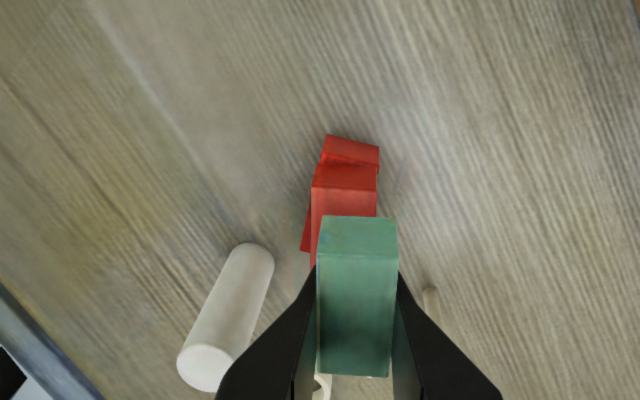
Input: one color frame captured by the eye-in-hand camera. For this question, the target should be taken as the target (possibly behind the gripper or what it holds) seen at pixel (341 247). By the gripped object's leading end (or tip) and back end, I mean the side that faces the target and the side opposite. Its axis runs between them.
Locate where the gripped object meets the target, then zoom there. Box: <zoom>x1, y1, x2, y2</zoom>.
<zoom>220, 130, 490, 400</zoom>
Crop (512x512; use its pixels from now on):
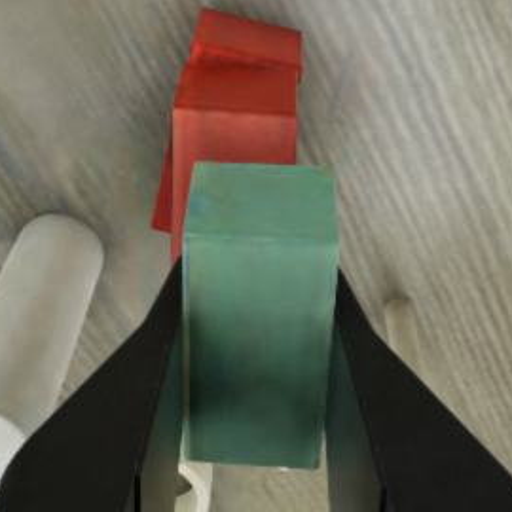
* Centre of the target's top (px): (230, 223)
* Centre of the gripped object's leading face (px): (258, 276)
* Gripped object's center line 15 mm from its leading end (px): (257, 319)
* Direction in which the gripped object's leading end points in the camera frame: [0.09, -0.47, 0.88]
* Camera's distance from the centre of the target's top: 22.5 cm
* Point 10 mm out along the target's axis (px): (228, 244)
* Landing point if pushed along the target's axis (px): (260, 240)
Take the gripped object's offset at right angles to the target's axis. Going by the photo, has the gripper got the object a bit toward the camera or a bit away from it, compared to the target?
A bit away from the camera, 4.0 mm.
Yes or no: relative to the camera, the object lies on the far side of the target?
Yes
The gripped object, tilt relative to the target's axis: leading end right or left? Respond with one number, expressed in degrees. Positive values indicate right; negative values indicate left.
-1
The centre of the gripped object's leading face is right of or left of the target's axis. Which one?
Right
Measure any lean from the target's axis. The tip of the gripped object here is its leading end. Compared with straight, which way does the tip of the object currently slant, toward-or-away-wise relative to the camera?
Toward the camera
